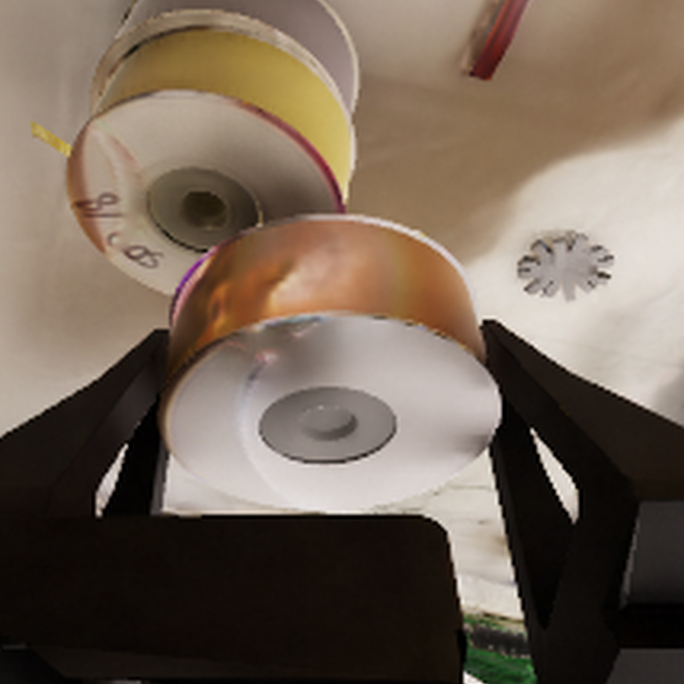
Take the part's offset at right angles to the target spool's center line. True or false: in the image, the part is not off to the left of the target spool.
True

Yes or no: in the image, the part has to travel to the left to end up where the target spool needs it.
Yes

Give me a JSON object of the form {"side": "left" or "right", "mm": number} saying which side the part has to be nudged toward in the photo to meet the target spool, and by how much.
{"side": "left", "mm": 33.0}

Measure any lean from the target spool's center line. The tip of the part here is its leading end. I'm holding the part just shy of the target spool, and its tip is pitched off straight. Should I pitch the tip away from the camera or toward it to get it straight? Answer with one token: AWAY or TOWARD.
TOWARD

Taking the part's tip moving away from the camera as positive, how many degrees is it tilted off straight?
3°

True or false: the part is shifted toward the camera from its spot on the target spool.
False

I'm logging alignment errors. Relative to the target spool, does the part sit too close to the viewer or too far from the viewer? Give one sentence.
It sits too far from the viewer.

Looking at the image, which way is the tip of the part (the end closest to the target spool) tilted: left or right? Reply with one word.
left

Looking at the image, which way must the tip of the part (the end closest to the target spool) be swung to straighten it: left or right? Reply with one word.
right
